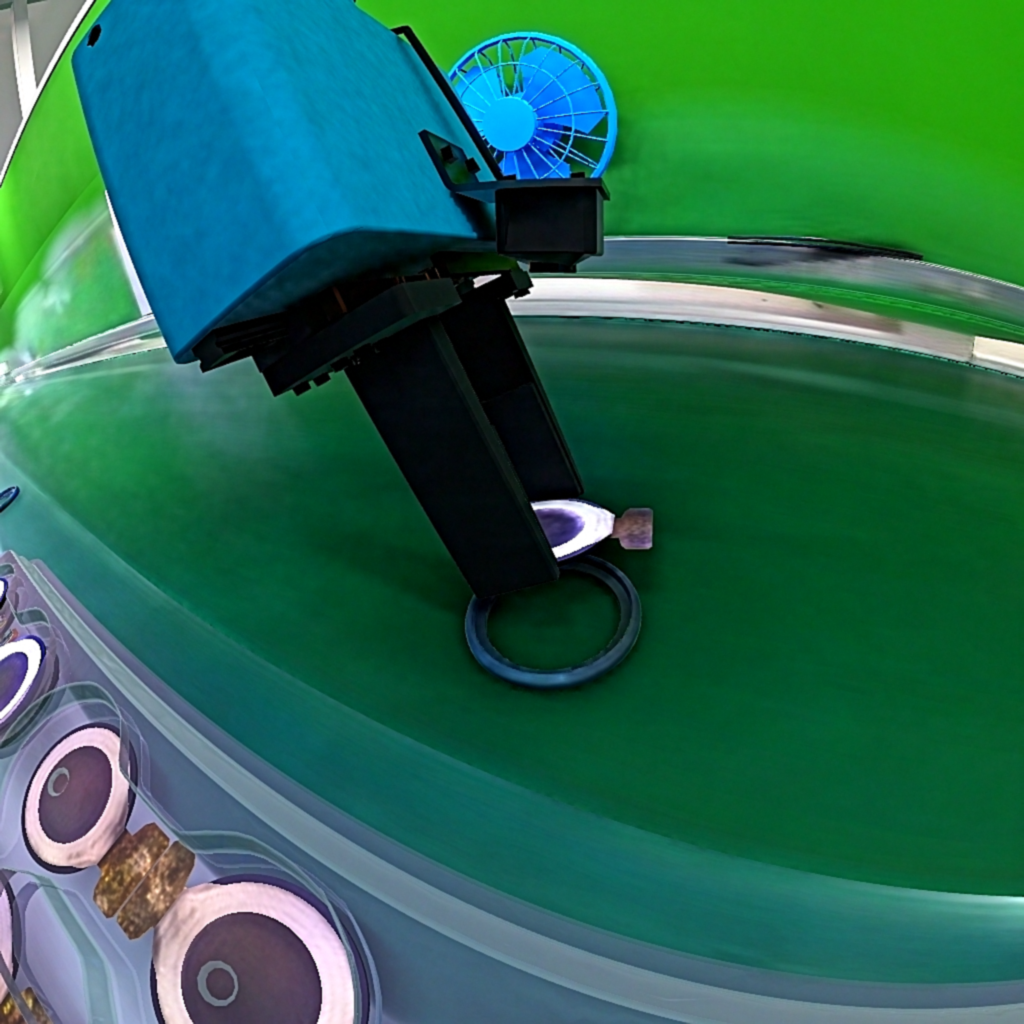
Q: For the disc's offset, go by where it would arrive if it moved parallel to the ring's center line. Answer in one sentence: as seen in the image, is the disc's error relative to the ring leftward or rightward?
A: Its error is rightward.
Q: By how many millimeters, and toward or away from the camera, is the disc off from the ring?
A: 22 mm away from the camera.
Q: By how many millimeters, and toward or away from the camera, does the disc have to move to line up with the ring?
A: 22 mm toward the camera.
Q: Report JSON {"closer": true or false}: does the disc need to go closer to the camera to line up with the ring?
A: {"closer": true}
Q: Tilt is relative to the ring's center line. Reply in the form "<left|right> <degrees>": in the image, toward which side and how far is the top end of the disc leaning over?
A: left 2
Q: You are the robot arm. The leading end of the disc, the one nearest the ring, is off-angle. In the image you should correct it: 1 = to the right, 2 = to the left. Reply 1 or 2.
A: 2
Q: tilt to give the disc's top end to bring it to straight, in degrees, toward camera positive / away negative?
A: +12°
